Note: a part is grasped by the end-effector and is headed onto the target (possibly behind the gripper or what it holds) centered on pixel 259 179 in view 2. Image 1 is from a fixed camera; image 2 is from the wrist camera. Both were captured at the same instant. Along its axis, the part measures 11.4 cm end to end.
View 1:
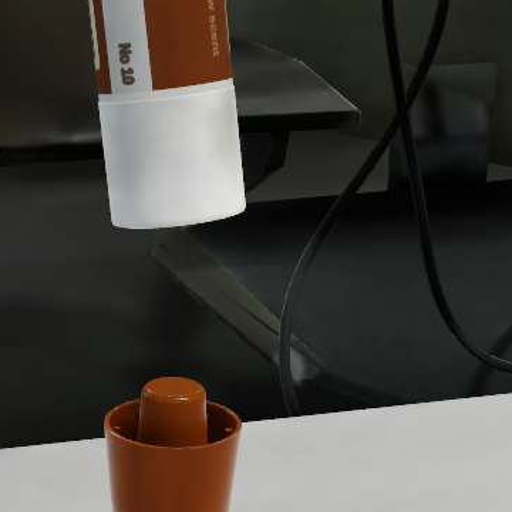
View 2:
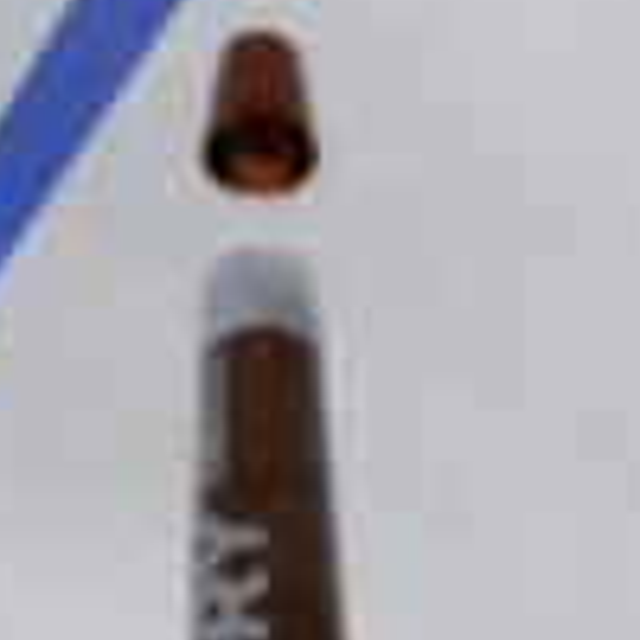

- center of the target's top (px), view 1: (173, 386)
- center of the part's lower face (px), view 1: (178, 217)
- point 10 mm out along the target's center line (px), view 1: (175, 317)
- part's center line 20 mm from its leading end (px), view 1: (162, 64)
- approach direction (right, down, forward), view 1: [0.01, 0.93, 0.38]
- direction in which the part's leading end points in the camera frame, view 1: [0.13, 0.96, 0.23]
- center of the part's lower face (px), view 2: (260, 295)
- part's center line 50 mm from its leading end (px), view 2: (267, 570)
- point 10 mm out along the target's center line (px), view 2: (259, 225)
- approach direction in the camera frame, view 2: [-0.03, -0.74, 0.67]
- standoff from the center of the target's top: 24 mm
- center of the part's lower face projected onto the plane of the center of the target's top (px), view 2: (260, 178)
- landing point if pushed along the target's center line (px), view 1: (174, 386)

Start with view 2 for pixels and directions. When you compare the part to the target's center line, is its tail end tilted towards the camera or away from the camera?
towards

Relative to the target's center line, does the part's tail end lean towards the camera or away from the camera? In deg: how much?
towards, 11°

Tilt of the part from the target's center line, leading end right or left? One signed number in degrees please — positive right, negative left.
-1

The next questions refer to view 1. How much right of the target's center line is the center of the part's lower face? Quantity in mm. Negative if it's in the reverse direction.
0
